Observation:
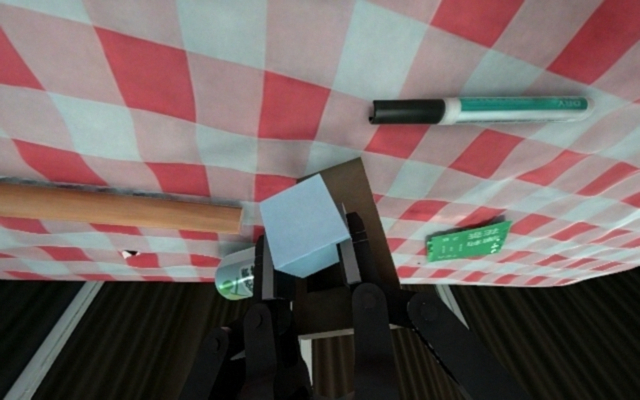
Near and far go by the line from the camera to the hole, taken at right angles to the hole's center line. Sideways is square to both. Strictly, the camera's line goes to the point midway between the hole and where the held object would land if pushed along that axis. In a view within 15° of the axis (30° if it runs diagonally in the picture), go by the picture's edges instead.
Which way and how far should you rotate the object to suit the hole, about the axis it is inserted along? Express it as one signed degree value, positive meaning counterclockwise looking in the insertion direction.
-14°
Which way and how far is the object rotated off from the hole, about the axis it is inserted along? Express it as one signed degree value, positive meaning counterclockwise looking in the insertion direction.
+14°
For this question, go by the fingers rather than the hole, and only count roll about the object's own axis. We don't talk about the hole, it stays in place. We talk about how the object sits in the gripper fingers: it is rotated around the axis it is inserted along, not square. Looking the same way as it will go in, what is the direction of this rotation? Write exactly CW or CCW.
CCW
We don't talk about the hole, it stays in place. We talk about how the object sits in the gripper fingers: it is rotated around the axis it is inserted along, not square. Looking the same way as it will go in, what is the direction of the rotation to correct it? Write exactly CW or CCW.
CW
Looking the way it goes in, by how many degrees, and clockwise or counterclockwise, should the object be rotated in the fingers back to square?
It should be rotated 13° clockwise back to square.
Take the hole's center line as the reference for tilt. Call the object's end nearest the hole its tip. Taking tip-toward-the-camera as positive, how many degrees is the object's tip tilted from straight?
-14 degrees
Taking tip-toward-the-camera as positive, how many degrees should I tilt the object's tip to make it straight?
14 degrees
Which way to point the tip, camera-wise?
Toward the camera.
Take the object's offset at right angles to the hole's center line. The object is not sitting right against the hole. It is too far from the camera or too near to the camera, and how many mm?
Too far from the camera, by 10.2 mm.
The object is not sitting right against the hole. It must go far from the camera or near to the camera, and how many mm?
Near to the camera, by 10.2 mm.
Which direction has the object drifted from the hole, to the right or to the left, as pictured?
It has drifted to the left.
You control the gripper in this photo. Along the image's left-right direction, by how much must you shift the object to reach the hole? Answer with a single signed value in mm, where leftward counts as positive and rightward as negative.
-1.8 mm
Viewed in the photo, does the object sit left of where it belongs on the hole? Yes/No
Yes
